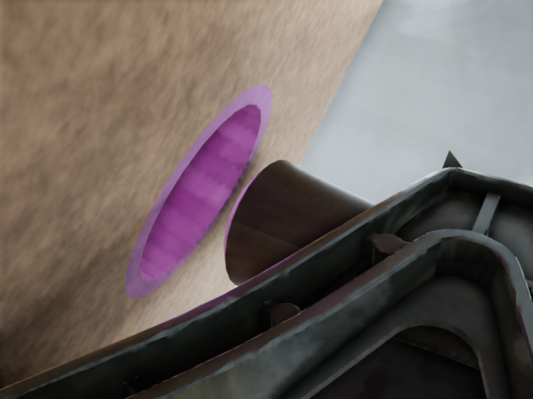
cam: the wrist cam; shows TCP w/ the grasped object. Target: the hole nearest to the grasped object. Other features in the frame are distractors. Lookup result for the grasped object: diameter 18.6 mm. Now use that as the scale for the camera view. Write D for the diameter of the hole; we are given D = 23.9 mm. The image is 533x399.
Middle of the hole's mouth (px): (204, 194)
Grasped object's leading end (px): (252, 218)
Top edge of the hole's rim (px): (259, 108)
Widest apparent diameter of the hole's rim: 208 px
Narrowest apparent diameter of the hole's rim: 52 px
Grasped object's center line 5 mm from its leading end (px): (283, 231)
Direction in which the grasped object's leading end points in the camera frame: [-0.84, -0.32, 0.44]
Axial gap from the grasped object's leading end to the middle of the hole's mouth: 3.9 mm
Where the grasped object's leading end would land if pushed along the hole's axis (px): (229, 204)
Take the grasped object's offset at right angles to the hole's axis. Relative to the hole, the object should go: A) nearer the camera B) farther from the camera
A
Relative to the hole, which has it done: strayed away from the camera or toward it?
away
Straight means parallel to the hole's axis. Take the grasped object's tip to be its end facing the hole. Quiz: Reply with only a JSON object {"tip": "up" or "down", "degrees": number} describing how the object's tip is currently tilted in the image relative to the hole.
{"tip": "down", "degrees": 9}
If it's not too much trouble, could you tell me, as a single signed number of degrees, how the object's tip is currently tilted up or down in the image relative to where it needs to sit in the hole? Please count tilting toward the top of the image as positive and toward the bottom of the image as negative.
-9°
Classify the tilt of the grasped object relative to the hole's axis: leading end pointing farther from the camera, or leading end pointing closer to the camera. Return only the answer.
Farther
